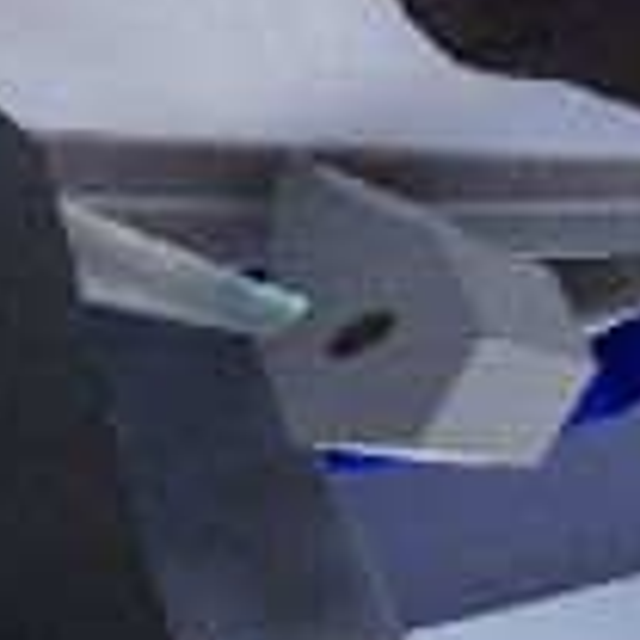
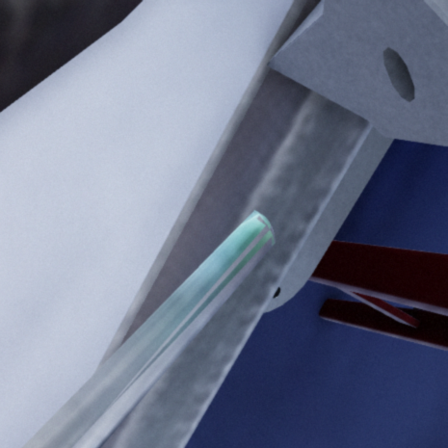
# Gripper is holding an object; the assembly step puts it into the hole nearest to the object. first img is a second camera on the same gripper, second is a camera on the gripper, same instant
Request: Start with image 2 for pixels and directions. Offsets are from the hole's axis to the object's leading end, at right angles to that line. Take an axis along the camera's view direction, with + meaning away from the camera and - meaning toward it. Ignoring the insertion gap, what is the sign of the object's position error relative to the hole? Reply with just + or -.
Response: -
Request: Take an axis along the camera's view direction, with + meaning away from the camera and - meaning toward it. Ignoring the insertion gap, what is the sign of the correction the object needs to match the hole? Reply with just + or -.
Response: +
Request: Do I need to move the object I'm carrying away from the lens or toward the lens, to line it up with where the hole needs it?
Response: I need to move it away from the lens.
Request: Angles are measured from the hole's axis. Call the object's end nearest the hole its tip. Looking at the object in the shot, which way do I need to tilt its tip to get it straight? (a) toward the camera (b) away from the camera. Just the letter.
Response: a
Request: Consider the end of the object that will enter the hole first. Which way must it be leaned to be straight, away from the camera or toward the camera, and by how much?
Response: Toward the camera, 2°
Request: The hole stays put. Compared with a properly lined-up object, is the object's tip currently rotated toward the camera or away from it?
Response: The tip is rotated 2° away from the camera.
